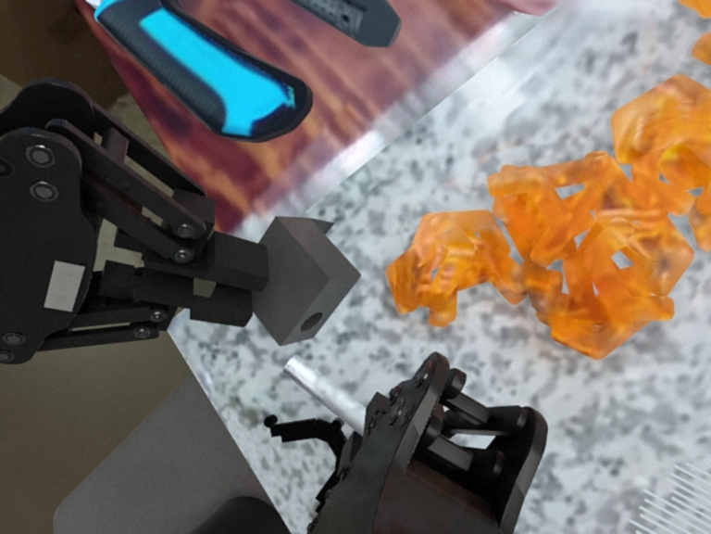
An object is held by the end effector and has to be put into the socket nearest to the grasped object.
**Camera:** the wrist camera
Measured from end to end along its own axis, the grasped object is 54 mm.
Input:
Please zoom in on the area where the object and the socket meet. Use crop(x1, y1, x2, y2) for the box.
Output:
crop(170, 290, 400, 520)
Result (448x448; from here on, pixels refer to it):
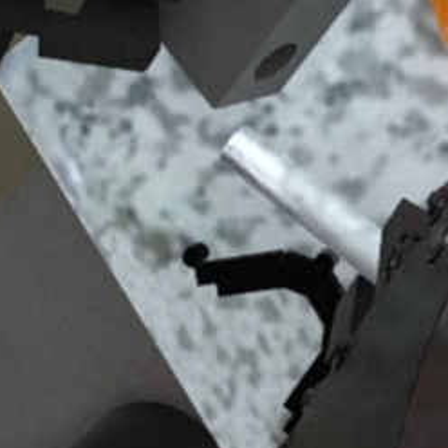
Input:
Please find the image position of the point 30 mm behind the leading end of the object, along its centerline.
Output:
(367, 247)
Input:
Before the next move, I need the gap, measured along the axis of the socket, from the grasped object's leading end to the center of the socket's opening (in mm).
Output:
9.8 mm
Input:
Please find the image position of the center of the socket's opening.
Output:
(275, 61)
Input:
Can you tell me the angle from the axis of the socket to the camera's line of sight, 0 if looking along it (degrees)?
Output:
69 degrees
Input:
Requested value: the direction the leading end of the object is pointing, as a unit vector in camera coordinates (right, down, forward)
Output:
[-0.78, -0.53, 0.32]
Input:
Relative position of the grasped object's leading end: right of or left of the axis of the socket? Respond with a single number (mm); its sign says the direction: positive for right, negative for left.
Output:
-15.1
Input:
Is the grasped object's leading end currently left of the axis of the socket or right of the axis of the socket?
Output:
left
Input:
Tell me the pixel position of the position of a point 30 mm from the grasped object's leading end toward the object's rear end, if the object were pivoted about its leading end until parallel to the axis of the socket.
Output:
(338, 278)
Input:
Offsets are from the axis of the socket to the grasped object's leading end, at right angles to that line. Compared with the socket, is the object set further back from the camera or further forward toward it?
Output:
Further forward
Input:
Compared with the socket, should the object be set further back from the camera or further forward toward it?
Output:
Further back
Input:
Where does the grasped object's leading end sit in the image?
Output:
(235, 144)
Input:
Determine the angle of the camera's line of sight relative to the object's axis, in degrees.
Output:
72 degrees
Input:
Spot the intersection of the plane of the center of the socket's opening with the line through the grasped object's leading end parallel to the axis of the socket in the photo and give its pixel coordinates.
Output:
(203, 103)
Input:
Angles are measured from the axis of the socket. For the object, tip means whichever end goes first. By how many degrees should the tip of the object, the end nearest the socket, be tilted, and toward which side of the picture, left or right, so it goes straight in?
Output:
13° to the right
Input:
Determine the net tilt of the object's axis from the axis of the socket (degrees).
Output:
13 degrees
